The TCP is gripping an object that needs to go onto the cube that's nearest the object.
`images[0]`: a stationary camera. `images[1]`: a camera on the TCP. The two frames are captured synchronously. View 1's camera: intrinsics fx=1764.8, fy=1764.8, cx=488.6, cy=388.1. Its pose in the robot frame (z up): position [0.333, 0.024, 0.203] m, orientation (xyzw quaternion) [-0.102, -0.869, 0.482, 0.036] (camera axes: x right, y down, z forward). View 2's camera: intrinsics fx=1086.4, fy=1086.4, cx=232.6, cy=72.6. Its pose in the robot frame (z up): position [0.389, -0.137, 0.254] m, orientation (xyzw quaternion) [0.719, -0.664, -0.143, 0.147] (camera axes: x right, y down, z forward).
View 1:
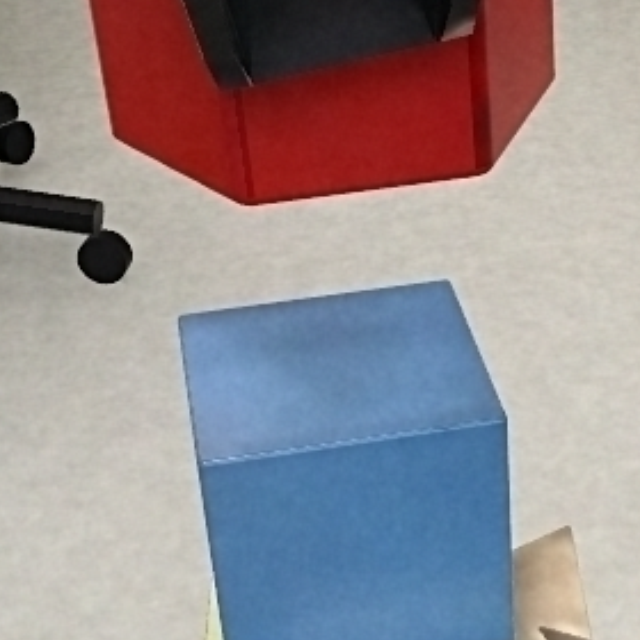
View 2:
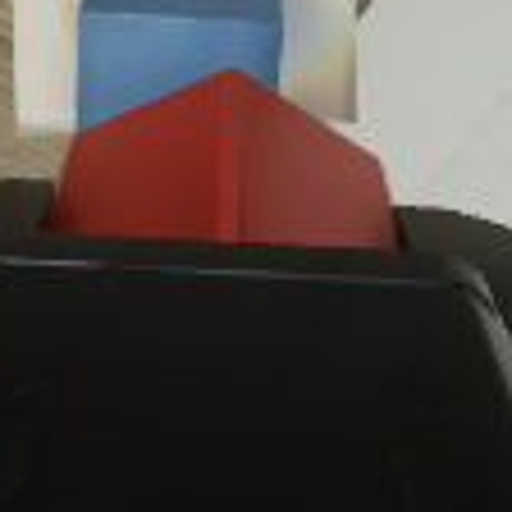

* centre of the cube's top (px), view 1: (333, 362)
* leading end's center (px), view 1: (338, 110)
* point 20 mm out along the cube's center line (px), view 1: (316, 187)
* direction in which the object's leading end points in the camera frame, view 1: [0.05, 0.85, 0.53]
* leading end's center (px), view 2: (219, 225)
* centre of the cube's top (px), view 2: (174, 113)
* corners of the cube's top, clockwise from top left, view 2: (75, 8), (286, 23), (266, 209), (71, 196)
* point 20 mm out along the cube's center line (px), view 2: (166, 179)
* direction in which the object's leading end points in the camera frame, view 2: [0.01, -0.39, 0.92]
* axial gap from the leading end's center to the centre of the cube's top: 24.5 mm
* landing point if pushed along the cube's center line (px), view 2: (223, 138)
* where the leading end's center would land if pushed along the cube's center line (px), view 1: (357, 323)

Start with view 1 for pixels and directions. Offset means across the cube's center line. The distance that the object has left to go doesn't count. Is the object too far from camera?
Yes

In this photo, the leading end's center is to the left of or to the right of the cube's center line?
right

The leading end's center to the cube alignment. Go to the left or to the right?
left

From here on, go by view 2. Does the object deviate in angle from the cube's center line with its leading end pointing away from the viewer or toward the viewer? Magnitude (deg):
1 degree away

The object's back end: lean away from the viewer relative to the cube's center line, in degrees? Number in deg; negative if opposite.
-1
